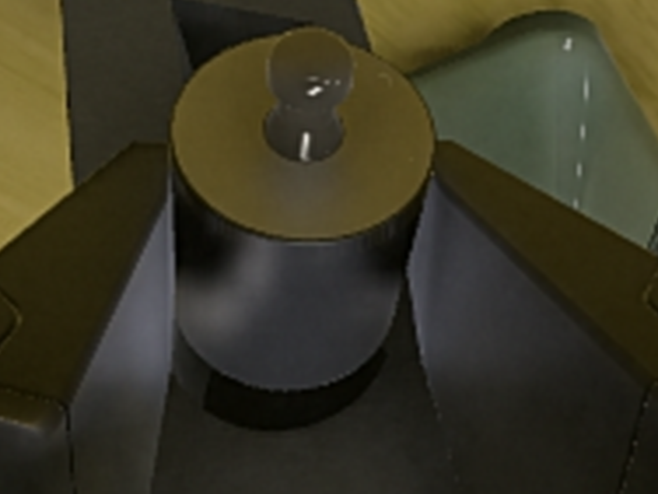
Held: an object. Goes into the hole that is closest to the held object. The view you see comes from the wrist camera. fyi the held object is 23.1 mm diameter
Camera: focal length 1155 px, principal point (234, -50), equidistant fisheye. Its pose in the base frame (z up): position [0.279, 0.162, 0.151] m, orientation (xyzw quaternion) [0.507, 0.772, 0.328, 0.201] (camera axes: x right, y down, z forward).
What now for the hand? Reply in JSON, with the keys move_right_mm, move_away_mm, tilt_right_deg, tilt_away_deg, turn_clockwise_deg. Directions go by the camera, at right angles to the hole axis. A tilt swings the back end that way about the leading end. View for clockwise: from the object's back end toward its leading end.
{"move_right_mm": -1.5, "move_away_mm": 0.3, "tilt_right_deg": -11, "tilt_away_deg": -1, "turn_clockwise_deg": 0}

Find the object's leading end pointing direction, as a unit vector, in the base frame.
[0.92, 0.38, 0.05]

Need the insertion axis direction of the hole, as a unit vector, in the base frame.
[0.84, 0.55, 0.00]

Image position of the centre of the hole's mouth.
(278, 325)

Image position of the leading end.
(283, 292)

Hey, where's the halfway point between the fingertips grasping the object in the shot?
(268, 193)

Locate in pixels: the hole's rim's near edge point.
(307, 426)

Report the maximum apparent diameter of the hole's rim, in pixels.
229 px

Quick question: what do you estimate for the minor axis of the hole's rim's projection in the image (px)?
200 px

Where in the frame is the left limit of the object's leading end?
(173, 311)

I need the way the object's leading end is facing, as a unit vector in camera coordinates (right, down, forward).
[-0.03, 0.74, 0.67]

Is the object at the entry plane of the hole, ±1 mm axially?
no

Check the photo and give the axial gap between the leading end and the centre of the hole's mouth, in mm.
7.7 mm

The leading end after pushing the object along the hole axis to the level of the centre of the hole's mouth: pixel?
(292, 323)

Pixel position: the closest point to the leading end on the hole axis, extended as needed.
(268, 293)

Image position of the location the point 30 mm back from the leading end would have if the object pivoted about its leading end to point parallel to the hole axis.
(238, 125)
